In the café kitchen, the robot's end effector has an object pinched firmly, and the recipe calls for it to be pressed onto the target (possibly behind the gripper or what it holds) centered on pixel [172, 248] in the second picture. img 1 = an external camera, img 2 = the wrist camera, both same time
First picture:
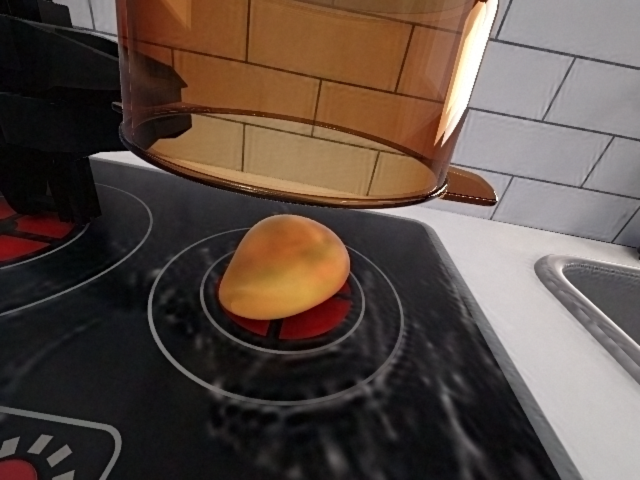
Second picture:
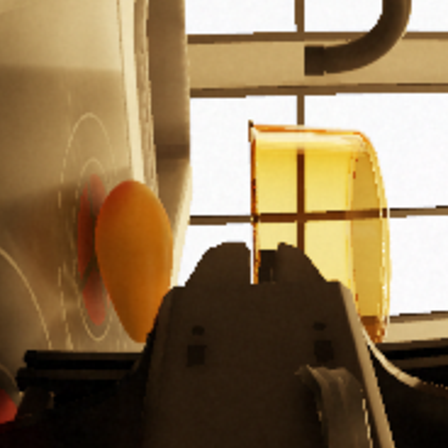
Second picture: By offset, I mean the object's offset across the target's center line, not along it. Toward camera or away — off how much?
1.8 mm toward the camera.
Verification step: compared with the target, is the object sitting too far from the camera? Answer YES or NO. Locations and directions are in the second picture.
NO
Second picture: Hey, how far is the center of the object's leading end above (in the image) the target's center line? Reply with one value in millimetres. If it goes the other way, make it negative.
-1.7
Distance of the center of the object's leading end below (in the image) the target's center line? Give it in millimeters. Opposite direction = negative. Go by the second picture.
1.7
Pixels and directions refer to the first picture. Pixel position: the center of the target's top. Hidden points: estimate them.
(293, 225)
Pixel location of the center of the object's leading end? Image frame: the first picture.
(296, 145)
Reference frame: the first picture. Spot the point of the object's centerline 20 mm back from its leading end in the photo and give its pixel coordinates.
(306, 65)
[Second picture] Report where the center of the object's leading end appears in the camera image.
(252, 251)
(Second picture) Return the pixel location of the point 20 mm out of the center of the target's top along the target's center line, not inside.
(232, 246)
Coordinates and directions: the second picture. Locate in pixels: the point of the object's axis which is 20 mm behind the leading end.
(313, 248)
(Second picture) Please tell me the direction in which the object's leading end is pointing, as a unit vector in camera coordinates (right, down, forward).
[-1.00, 0.03, -0.05]
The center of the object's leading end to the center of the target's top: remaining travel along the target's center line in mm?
26.5 mm
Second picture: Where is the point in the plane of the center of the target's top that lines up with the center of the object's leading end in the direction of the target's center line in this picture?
(171, 253)
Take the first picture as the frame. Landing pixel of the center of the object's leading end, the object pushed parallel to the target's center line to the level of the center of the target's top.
(286, 225)
